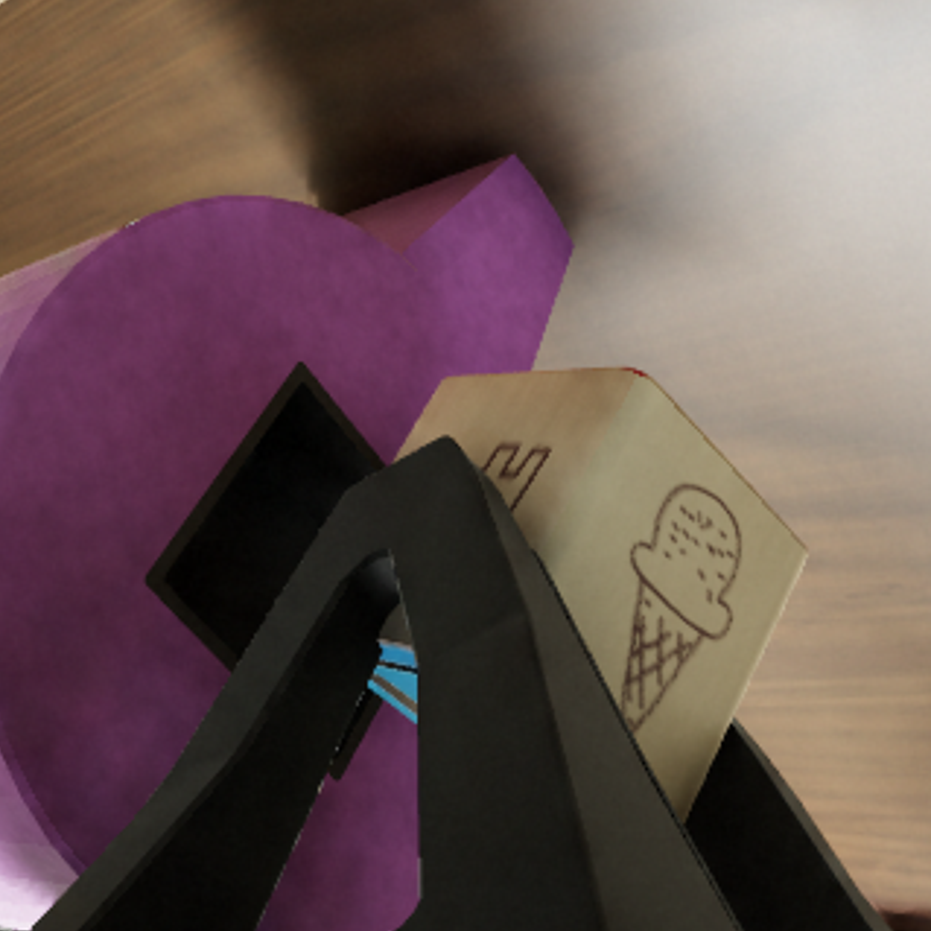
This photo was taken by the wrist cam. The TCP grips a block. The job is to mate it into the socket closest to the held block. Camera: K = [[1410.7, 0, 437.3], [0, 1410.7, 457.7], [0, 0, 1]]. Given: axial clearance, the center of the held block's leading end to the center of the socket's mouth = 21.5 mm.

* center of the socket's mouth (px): [319, 568]
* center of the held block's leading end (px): [458, 577]
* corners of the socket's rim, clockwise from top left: [302, 380], [447, 559], [336, 761], [162, 579]
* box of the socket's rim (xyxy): [162, 380, 447, 761]
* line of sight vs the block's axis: 38°
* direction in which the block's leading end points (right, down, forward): [-0.60, -0.01, 0.80]
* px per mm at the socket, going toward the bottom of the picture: 8.7
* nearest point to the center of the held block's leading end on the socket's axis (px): [457, 551]
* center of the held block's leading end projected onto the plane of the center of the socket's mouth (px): [319, 592]
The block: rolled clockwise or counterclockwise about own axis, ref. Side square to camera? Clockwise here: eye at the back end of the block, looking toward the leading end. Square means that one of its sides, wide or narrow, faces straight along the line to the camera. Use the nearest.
clockwise
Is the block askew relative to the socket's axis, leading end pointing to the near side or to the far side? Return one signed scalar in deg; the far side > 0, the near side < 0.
10
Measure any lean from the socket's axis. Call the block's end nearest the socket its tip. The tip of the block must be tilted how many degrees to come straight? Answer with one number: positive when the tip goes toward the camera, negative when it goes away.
+10°
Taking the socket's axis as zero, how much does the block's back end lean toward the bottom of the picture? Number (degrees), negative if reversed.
8
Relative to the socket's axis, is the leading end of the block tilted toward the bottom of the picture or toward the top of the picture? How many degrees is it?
up, 8°
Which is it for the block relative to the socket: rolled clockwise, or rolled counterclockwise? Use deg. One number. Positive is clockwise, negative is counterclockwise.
-8
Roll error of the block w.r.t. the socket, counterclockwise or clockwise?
counterclockwise
